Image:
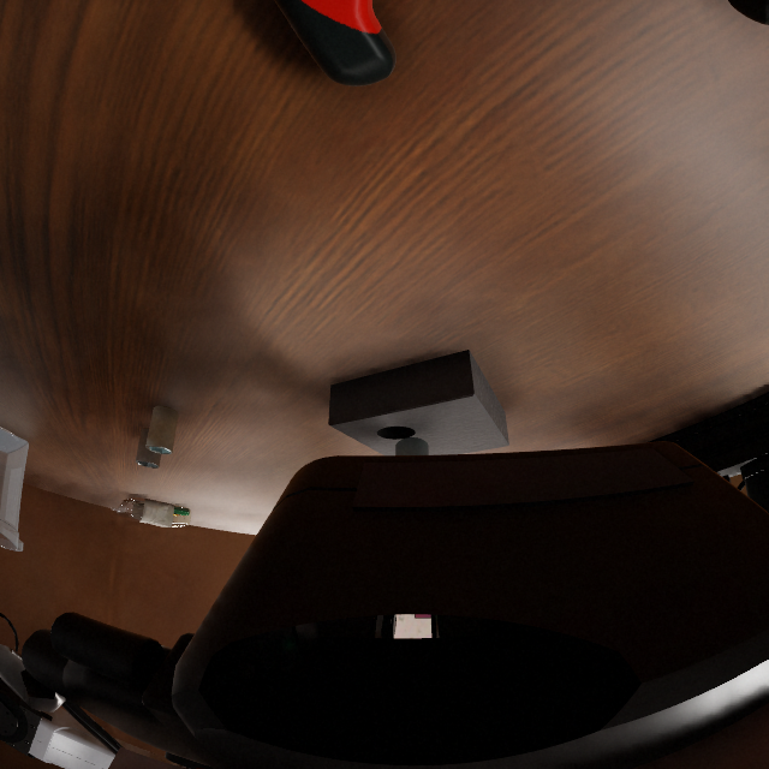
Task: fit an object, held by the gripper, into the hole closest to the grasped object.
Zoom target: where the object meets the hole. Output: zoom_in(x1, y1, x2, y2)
zoom_in(350, 370, 480, 500)
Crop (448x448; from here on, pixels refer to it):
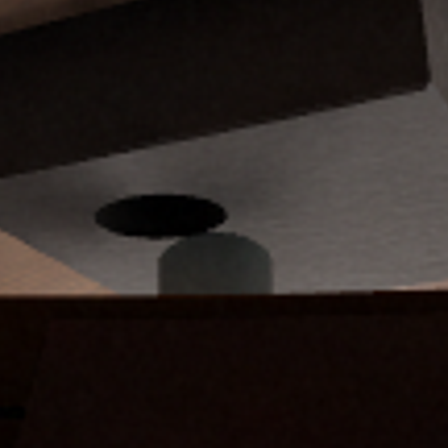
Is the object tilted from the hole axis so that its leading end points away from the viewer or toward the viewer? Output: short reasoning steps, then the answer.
Leading end at (215, 259)
10 mm back along its center line: (216, 340)
If it were straight, that would be at (217, 347)
The difference has a component of 4.7 px toward the viewer
At about 2.3 px/mm, that's 4.7 / 2.3 = 2.0 mm
Its rear end leans asin(2.0 / 10) = 12° that way, so its leading end points away from the viewer
Final answer: away
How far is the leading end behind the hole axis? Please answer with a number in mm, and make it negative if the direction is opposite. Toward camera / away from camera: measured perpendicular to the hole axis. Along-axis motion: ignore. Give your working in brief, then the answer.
Leading end at (215, 259), hole at (160, 217)
Gap along the axis ≈ 5.0 mm
Pushed straight in, it lands at (213, 216)
Its miss has a component of 0.2 px toward the viewer
Scale that way ≈ 3.04 px/mm
Offset = 0.2 / 3.04 = 0.1 mm
Final answer: -0.1
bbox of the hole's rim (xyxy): [94, 194, 226, 239]
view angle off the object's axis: 60°
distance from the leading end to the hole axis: 5.9 mm
